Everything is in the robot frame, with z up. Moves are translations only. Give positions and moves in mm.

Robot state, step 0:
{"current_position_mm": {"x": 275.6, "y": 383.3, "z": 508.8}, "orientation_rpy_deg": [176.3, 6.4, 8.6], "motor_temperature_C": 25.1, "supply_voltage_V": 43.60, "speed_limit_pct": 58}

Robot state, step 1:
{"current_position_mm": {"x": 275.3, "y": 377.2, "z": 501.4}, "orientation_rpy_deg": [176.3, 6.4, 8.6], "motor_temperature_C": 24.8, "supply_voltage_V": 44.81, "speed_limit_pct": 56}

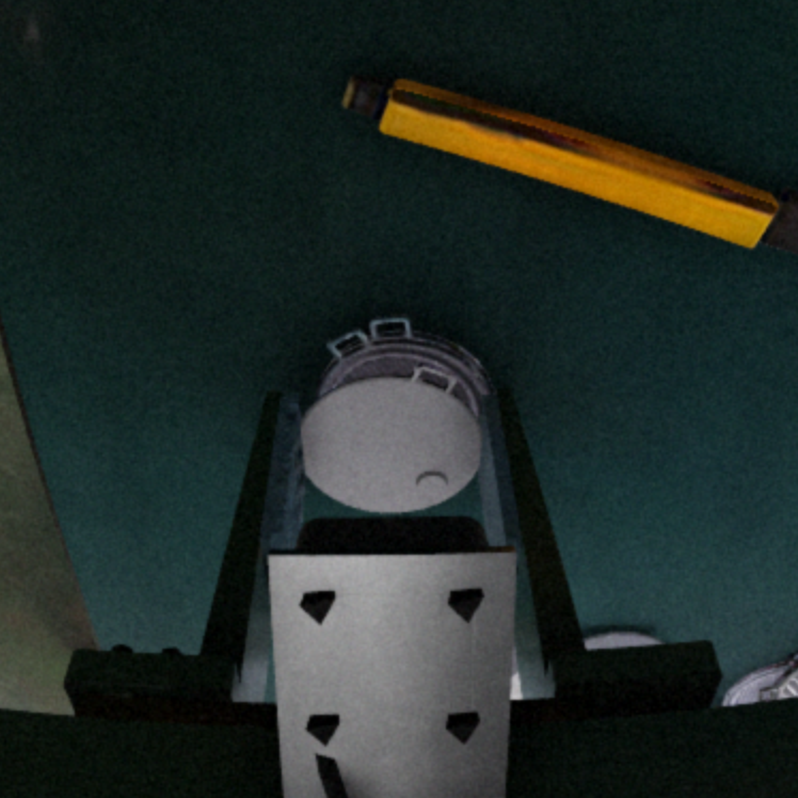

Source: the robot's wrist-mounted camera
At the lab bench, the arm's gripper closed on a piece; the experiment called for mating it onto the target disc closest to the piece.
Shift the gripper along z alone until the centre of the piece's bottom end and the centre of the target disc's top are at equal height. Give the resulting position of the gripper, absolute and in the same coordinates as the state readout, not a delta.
{"x": 275.3, "y": 377.2, "z": 490.0}

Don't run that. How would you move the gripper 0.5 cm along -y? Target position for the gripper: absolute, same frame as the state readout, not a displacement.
{"x": 275.3, "y": 372.2, "z": 501.4}

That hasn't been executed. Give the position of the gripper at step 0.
{"x": 275.6, "y": 383.3, "z": 508.8}
